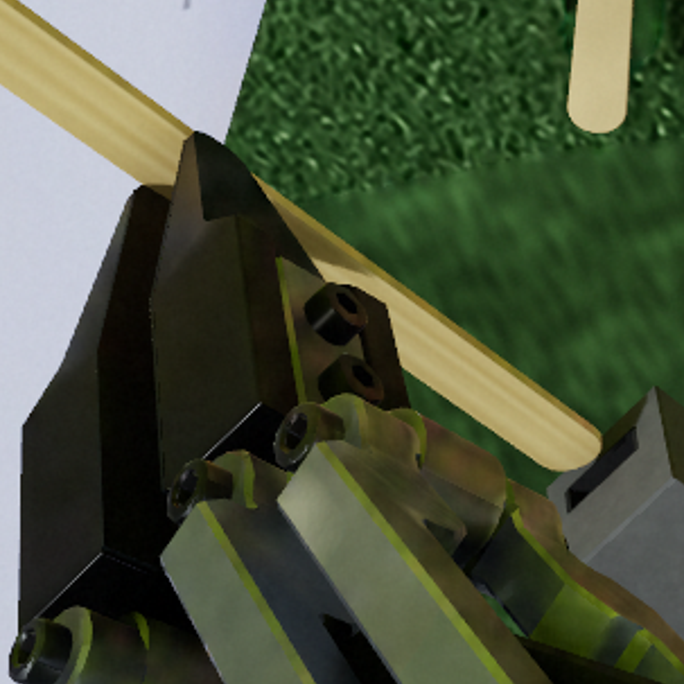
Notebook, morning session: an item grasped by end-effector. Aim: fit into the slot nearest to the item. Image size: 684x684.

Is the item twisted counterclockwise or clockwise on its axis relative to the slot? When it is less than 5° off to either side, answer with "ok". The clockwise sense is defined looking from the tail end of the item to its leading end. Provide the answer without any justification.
Clockwise

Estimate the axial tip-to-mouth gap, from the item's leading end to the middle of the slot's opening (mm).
3 mm

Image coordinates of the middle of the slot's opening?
[601, 469]

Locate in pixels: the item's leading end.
[587, 459]

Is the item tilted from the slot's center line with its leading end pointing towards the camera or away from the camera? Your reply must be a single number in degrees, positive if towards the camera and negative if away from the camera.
-16

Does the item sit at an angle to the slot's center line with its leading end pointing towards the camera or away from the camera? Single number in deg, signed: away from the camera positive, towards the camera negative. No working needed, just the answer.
+16

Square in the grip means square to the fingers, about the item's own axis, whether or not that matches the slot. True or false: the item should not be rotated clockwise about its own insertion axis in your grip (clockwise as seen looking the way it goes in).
True

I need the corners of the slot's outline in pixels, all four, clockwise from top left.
[568, 488], [631, 430], [634, 450], [571, 510]

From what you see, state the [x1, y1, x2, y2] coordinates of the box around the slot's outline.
[568, 430, 634, 510]

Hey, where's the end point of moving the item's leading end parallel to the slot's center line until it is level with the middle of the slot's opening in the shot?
[600, 469]

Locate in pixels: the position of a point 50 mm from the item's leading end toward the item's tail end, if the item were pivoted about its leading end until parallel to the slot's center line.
[309, 249]

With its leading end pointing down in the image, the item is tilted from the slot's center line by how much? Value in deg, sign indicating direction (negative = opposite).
-1

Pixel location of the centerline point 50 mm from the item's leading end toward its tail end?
[338, 280]
